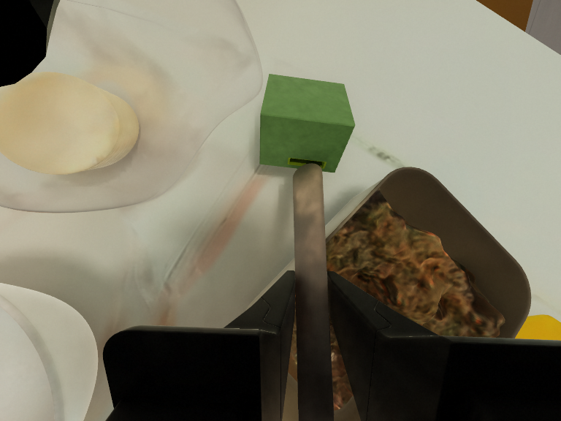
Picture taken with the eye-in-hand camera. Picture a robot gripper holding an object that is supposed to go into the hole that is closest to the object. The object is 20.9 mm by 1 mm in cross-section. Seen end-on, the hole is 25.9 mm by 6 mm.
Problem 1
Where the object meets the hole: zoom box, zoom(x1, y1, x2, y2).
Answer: zoom(220, 130, 360, 270)
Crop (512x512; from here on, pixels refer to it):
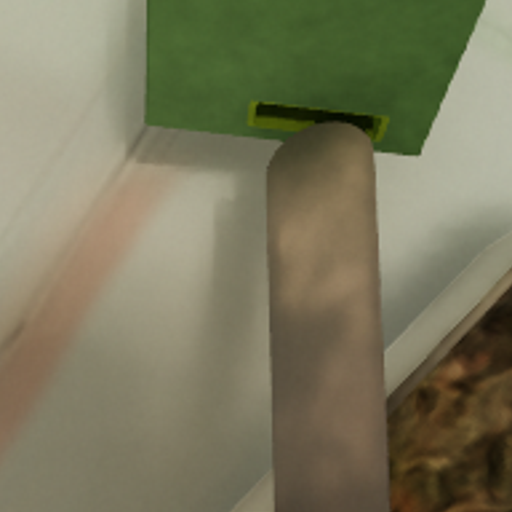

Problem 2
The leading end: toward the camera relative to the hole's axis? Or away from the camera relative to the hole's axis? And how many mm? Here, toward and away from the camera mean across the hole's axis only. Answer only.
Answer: 3.7 mm toward

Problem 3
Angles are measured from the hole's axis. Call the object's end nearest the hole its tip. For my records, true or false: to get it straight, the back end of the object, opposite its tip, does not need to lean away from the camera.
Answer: True

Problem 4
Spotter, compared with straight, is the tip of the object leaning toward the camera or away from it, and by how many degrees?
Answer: Toward the camera, 1.9°

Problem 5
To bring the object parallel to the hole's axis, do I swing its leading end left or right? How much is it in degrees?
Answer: 0.5° right

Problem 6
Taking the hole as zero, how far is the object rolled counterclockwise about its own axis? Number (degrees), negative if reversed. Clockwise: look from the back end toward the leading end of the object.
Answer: +28.0

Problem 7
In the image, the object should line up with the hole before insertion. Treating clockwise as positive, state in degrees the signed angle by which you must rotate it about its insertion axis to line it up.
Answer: +28.0°
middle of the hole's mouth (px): [317, 121]
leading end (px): [317, 125]
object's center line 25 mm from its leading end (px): [320, 225]
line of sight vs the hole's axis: 41.3°
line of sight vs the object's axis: 43.5°
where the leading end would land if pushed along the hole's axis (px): [317, 107]
